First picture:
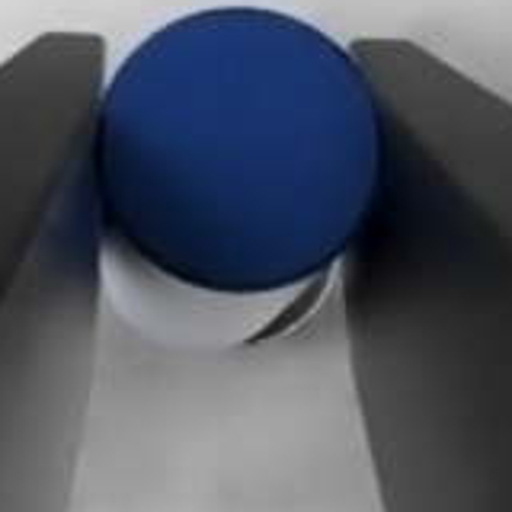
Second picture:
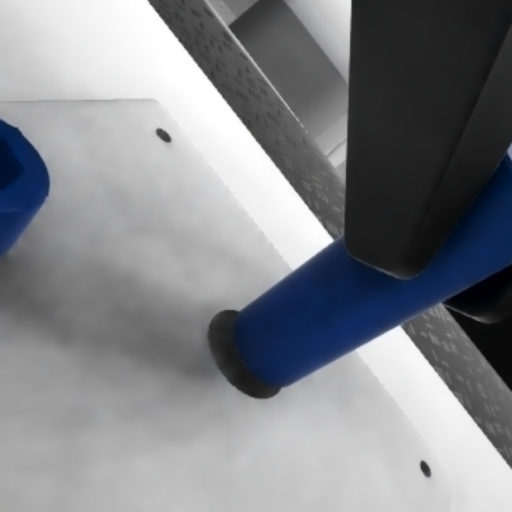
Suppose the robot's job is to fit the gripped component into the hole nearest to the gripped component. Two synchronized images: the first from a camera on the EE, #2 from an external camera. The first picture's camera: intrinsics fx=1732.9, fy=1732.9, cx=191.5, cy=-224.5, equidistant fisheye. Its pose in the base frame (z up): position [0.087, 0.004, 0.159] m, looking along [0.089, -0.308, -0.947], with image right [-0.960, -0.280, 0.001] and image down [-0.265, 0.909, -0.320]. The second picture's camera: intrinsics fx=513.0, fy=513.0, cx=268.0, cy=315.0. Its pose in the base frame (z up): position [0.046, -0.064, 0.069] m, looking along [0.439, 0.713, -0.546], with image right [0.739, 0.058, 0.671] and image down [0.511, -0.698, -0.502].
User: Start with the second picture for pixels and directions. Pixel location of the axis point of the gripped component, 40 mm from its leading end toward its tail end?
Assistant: (465, 218)
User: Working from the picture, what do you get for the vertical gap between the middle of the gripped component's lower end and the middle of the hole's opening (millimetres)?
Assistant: 1.6 mm
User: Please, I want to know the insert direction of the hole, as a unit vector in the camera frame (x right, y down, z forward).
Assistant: [-0.67, 0.50, 0.55]
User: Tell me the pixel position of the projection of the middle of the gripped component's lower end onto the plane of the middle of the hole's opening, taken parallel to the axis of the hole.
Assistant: (261, 350)
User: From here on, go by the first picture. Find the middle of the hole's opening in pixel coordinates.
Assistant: (237, 240)
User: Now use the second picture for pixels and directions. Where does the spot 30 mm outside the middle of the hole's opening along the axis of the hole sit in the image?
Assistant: (385, 255)
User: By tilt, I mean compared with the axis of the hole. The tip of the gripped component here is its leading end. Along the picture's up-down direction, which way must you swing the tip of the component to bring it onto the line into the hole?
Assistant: Downward
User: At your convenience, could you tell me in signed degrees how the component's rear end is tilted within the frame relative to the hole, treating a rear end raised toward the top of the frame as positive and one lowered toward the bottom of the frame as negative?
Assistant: -2°
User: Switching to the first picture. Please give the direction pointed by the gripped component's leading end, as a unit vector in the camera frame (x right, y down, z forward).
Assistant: [-0.04, 0.39, 0.92]
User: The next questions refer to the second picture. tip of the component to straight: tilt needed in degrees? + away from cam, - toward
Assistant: -5°
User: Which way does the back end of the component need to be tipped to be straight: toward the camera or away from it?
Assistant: The back end needs to be tipped away from the camera.
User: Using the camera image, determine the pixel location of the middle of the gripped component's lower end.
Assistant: (267, 346)
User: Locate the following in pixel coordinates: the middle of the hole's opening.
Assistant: (248, 352)
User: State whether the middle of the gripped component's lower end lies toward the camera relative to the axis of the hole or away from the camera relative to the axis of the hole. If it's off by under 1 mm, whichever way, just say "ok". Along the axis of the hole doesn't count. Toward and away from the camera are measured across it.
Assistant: Away
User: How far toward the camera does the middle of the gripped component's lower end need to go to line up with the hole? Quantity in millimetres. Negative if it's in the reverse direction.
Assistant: 3.4
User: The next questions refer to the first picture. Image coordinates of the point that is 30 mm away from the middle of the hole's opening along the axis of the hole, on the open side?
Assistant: (250, 214)
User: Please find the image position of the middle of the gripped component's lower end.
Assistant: (198, 256)
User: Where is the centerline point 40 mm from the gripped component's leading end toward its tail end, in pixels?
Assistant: (229, 174)
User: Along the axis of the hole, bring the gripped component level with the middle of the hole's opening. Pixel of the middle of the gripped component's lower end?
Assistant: (198, 257)
